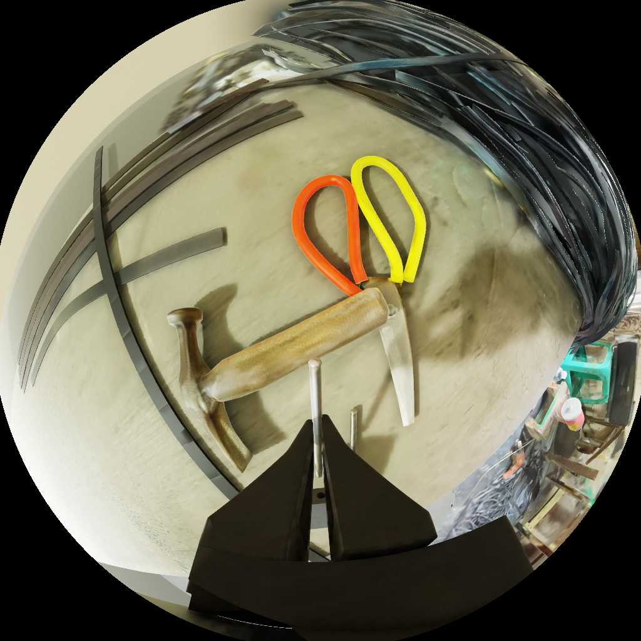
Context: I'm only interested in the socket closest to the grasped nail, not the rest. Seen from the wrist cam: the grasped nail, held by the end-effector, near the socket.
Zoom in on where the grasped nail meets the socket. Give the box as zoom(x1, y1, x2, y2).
zoom(270, 420, 370, 520)
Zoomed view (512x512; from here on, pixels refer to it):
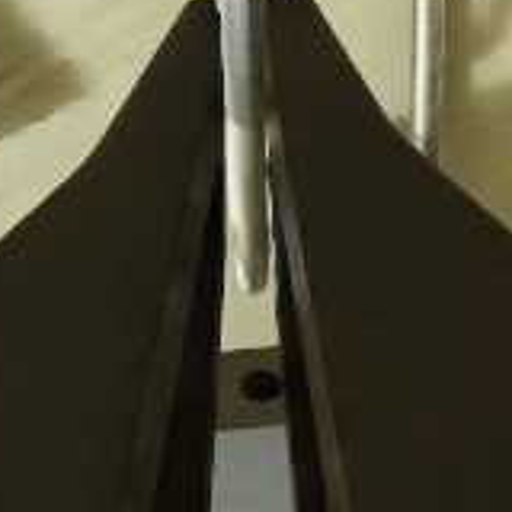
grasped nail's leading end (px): (254, 284)
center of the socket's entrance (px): (261, 385)
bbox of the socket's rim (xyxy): [239, 370, 282, 401]
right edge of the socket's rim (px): (282, 385)
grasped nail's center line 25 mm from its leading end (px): (249, 192)
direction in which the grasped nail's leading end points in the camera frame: [0.02, 0.91, 0.42]
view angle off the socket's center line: 36.2°
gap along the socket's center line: 0.011 m
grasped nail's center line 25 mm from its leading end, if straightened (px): (250, 150)
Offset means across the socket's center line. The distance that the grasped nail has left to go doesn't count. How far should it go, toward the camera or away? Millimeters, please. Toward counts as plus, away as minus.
+10 mm
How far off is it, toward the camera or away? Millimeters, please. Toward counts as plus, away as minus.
-10 mm
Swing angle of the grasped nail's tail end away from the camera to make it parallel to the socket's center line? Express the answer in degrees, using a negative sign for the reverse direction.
14.9
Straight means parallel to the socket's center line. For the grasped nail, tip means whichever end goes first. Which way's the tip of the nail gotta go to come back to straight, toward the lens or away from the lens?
Toward
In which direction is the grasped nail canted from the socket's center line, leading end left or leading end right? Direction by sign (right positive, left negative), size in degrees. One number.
0.4
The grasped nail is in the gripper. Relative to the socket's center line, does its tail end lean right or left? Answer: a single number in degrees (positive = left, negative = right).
0.4
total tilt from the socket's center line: 14.9°
